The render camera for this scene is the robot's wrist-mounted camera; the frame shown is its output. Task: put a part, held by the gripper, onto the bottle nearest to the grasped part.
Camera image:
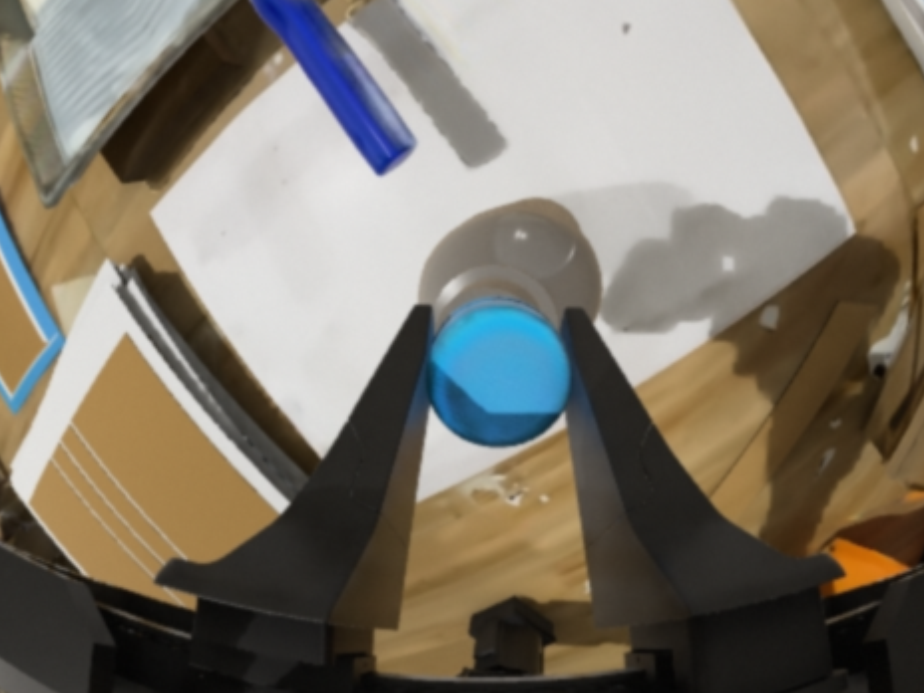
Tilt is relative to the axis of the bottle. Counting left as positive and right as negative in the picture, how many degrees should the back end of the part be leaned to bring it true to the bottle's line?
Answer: 5°
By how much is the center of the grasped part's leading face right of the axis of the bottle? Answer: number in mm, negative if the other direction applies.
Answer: 3.9
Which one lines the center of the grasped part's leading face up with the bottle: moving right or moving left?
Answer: left
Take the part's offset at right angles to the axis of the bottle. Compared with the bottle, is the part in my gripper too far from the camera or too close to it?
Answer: It's too far from the camera.
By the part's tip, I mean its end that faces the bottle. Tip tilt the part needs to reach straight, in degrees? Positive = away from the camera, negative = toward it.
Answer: -11°
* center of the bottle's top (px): [487, 338]
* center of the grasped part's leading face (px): [497, 363]
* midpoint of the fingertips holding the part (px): [489, 318]
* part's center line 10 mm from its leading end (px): [499, 374]
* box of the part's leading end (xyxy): [430, 296, 563, 425]
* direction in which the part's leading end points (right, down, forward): [-0.07, -0.03, 1.00]
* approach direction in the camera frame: [0.07, -0.20, 0.98]
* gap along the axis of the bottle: 6.8 mm
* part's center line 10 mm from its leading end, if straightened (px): [493, 381]
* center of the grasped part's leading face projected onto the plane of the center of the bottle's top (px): [499, 352]
